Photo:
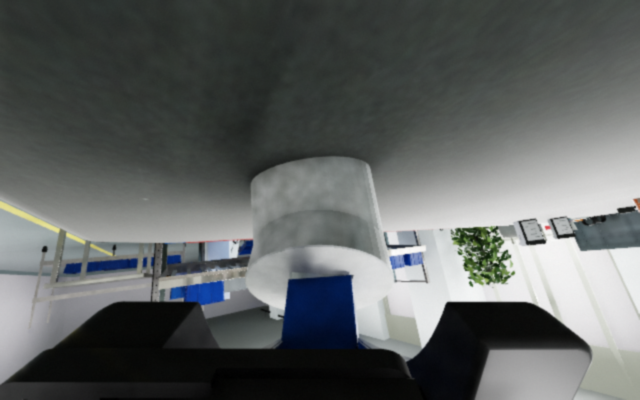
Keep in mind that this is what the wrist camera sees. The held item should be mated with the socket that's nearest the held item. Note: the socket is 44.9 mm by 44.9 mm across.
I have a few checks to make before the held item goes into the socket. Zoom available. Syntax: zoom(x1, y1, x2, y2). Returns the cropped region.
zoom(260, 220, 410, 370)
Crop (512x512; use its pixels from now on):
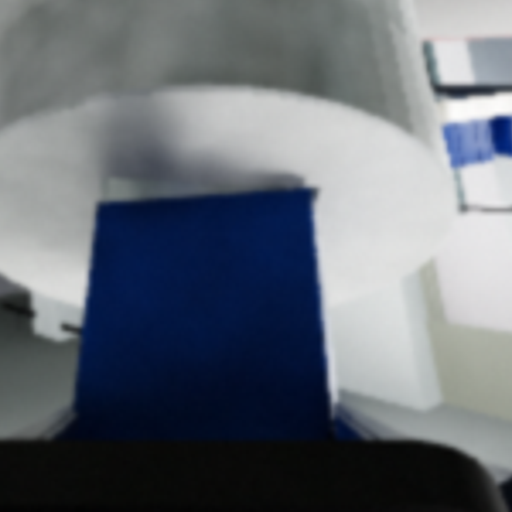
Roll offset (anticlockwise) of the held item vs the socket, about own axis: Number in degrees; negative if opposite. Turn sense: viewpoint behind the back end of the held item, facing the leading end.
+14
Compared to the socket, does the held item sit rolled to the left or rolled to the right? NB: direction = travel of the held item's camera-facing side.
Left
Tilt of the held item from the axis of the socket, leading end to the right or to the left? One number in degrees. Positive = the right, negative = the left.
0
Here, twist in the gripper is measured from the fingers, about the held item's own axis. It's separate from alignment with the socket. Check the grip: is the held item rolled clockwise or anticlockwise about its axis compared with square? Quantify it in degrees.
Anticlockwise, 10°
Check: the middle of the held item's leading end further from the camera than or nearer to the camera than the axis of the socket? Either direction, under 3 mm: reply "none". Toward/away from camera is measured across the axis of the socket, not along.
none
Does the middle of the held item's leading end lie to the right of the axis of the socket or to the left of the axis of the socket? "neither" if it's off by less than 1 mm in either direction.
Right
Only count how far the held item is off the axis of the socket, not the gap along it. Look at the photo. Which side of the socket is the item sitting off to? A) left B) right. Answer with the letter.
B
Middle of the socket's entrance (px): (203, 232)
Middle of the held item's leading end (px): (218, 241)
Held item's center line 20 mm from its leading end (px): (218, 338)
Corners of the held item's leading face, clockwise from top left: (95, 202), (311, 186), (325, 274), (144, 284)
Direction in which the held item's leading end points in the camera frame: [0.01, -0.70, 0.72]
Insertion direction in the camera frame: [0.00, -0.69, 0.72]
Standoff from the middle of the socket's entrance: 2 mm
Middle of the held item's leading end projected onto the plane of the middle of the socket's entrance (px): (218, 233)
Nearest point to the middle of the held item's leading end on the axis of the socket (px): (203, 240)
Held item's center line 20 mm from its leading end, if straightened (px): (219, 338)
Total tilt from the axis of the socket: 1°
